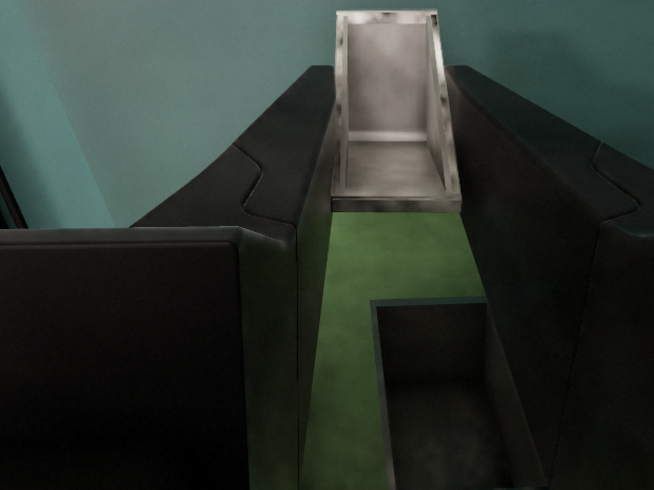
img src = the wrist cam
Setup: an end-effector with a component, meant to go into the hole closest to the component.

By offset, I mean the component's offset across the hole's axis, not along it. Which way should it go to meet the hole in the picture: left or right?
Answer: Right

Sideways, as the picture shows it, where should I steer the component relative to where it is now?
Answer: Further right

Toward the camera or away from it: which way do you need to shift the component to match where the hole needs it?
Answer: Toward

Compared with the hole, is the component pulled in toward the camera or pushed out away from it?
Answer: Pushed out

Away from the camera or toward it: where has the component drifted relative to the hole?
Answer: Away from it

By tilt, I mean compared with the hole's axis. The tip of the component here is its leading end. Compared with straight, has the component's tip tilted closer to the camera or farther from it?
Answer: Closer to the camera.

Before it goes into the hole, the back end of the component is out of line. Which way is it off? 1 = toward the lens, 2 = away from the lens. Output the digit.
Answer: 2

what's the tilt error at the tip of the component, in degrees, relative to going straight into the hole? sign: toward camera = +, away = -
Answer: +12°
